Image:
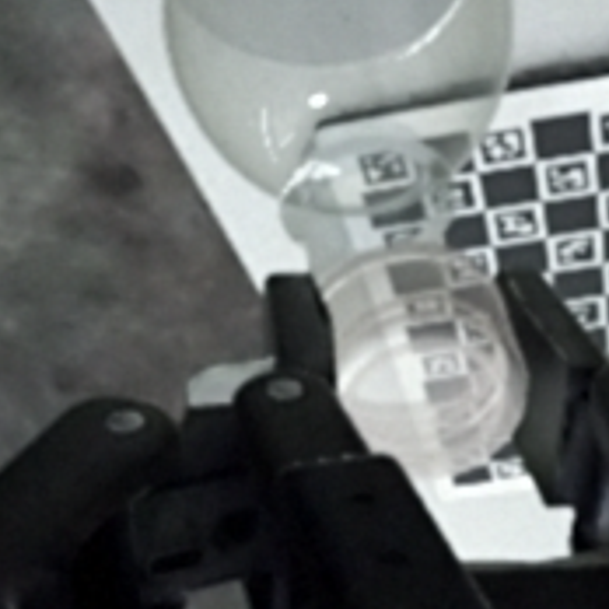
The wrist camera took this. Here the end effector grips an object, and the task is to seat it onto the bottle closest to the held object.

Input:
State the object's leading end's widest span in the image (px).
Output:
203 px
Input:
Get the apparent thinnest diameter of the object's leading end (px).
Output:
159 px
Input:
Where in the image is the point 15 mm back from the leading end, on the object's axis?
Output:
[420, 390]
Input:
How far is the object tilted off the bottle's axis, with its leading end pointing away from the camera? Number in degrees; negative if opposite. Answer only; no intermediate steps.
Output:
15.0
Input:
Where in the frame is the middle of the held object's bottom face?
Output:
[404, 326]
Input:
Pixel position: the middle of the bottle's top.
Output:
[369, 212]
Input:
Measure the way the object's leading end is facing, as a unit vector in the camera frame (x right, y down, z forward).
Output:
[-0.02, -0.67, 0.74]
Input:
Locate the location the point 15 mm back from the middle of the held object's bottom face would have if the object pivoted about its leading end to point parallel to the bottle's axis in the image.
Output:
[416, 409]
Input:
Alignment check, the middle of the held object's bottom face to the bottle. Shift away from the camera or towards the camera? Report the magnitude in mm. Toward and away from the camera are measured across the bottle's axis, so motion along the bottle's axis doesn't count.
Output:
away, 6.2 mm
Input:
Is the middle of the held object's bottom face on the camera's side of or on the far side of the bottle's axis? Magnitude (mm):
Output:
camera's side, 6.2 mm
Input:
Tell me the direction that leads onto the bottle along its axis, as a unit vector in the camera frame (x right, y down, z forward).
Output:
[-0.02, -0.84, 0.54]
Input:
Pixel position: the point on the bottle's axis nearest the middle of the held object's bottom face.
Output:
[390, 351]
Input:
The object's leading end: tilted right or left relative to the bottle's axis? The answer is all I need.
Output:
left
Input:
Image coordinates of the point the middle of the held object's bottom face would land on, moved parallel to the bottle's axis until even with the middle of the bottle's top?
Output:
[381, 185]
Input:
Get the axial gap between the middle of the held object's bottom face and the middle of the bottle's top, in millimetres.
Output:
29.6 mm
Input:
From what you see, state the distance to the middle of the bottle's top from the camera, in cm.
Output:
19.6 cm
